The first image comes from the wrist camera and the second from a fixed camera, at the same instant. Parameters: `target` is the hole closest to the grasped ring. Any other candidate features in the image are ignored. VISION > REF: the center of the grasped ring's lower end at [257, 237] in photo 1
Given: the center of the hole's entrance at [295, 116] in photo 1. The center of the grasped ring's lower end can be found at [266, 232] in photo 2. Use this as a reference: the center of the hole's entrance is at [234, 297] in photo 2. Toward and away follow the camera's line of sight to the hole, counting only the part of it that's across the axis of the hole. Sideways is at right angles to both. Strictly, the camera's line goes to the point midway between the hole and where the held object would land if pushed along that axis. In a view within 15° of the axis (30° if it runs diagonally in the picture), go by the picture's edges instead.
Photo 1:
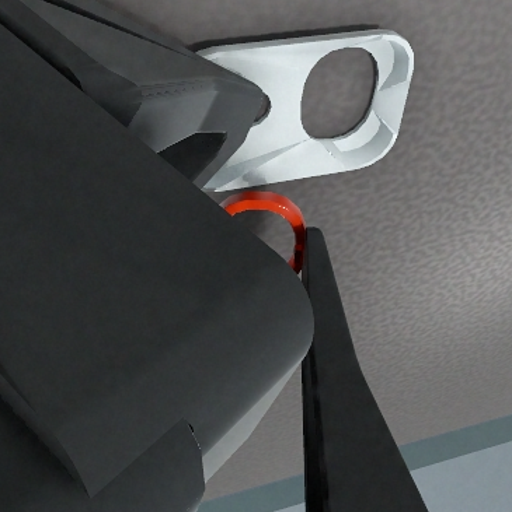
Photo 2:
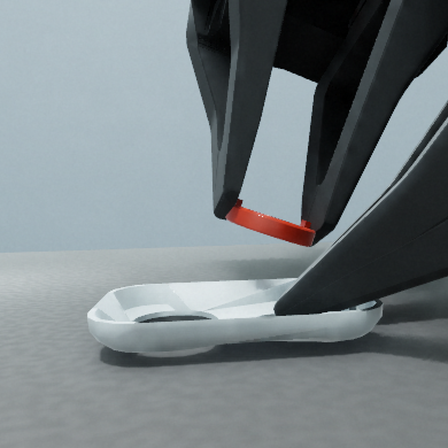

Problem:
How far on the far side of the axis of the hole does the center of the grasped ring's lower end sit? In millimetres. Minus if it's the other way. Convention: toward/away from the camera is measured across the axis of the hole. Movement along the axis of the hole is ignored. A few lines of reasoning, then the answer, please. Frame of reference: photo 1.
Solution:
Photo 1: leading end at [257, 237], hole at [295, 116]
Photo 2: leading end at [266, 232], hole at [234, 297]
Let g be the gap along the axis, d the offset away from photo 1's camera, and s the offset to the right in photo 1
s ≈ -19.2 mm
In photo 1 it looks 19.4 mm out along the axis: 0.65 g + 0.76 d + 0.08 s = 19.4
In photo 2 it looks 16.3 mm out along the axis: 0.98 g + 0.18 d - 0.1 s = 16.3
Solving: g = 11.4 mm, d = 17.8 mm
Final answer: 17.8
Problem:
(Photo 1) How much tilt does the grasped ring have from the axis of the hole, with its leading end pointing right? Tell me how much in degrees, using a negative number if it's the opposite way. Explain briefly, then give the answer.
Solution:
Leading end at [257, 237]
10 mm back along its center line: [256, 269]
If it were straight, that would be at [270, 269]
The difference has a component of 12.7 px left
At about 4.6 px/mm, that's 12.7 / 4.6 = 2.8 mm
Its back end leans asin(2.8 / 10) = 16° that way, so its leading end points right
Final answer: 16
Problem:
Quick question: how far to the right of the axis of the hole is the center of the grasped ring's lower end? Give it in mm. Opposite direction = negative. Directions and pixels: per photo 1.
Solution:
-19.2
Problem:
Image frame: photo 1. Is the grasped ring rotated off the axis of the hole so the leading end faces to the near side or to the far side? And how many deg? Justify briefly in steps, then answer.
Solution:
Leading end at [257, 237]
10 mm back along its center line: [256, 269]
If it were straight, that would be at [270, 269]
The difference has a component of 4.6 px to the near side
At about 2.89 px/mm, that's 4.6 / 2.89 = 1.6 mm
Its back end leans asin(1.6 / 10) = 9° that way, so its leading end points to the far side
Final answer: far side, 9°
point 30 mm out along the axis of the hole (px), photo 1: [347, 207]
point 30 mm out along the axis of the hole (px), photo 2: [229, 136]
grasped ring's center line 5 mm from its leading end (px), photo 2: [272, 212]
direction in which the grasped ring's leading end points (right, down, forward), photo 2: [-0.30, 0.92, 0.27]
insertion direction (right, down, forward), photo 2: [0.02, 0.96, 0.28]
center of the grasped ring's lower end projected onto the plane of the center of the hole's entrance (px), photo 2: [267, 277]
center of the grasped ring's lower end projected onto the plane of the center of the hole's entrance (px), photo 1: [244, 204]
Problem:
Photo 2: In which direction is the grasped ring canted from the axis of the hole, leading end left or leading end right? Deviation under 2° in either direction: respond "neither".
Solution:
left
